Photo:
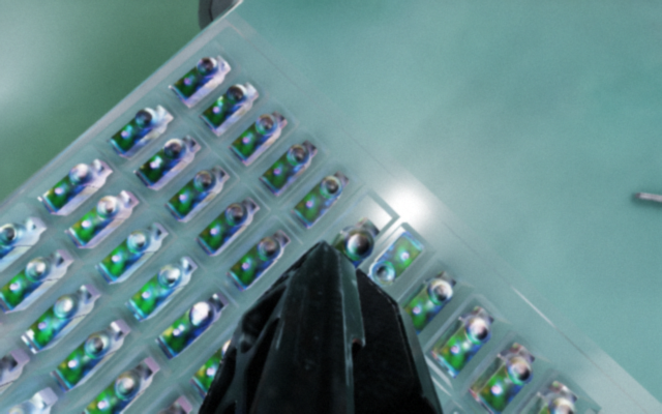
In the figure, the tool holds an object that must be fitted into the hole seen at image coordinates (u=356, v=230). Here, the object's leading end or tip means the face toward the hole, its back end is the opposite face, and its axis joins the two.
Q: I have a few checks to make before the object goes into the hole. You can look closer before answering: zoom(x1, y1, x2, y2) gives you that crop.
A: zoom(260, 120, 460, 320)
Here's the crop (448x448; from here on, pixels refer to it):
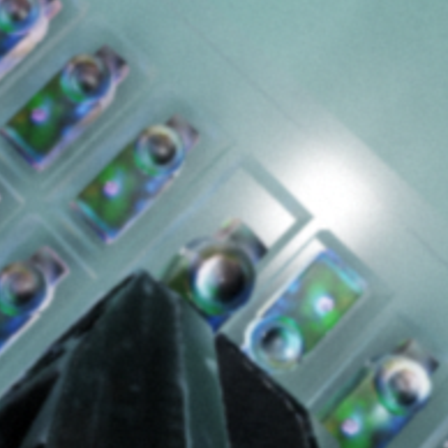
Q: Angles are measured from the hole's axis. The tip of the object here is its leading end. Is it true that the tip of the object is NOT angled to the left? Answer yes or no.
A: no
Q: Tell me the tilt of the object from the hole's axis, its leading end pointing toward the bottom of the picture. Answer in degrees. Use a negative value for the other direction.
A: -14
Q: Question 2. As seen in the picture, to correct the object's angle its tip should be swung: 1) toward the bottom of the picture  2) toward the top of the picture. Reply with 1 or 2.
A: 1
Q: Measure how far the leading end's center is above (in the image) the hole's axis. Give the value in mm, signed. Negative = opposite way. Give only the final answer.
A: -10
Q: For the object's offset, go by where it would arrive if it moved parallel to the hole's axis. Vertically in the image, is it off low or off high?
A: Low
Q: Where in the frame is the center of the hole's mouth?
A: [216, 246]
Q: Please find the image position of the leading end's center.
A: [180, 296]
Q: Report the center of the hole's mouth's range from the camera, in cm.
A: 12.7 cm
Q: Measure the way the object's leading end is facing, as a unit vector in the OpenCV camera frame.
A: [-0.26, -0.08, 0.96]
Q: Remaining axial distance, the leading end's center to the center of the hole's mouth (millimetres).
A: Can't tell exactly from nearly end-on: probably 21 to 35 mm. A look from the side would settle it.
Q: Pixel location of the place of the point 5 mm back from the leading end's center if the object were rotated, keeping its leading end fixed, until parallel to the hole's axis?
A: [180, 296]
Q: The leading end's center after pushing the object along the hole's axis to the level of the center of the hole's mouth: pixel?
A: [177, 294]
